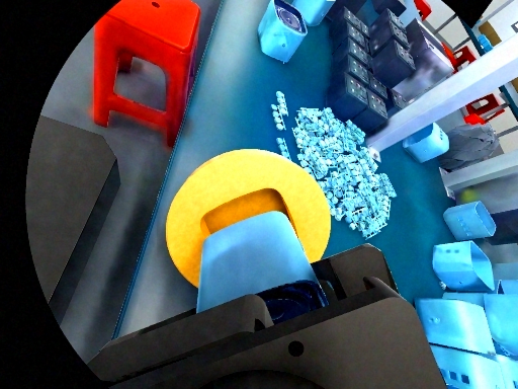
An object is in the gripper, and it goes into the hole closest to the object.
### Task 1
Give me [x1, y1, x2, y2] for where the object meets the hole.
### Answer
[180, 160, 380, 360]
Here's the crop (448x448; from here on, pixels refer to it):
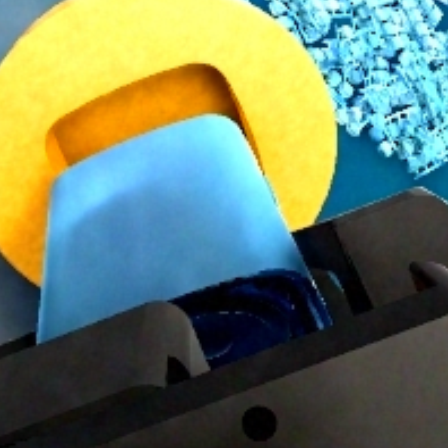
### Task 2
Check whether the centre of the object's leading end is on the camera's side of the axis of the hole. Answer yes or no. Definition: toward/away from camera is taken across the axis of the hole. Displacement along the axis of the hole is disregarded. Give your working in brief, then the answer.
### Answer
Leading end at [168, 208], hole at [161, 170]
Gap along the axis ≈ 10.9 mm
Pushed straight in, it lands at [165, 192]
Its miss has a component of 21.7 px away from the camera
Scale that way ≈ 2.2 px/mm
Offset = 21.7 / 2.2 = 9.9 mm
=> no
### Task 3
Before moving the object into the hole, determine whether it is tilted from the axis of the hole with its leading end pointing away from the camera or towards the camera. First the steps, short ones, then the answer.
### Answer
Leading end at [168, 208]
30 mm back along its center line: [182, 275]
If it were straight, that would be at [179, 262]
The difference has a component of 14.1 px away from the camera
At about 2.51 px/mm, that's 14.1 / 2.51 = 5.6 mm
Its rear end leans asin(5.6 / 30) = 11° that way, so its leading end points towards the camera
=> towards
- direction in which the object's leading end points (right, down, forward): [-0.16, -0.49, 0.86]
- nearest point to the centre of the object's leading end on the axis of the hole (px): [164, 185]
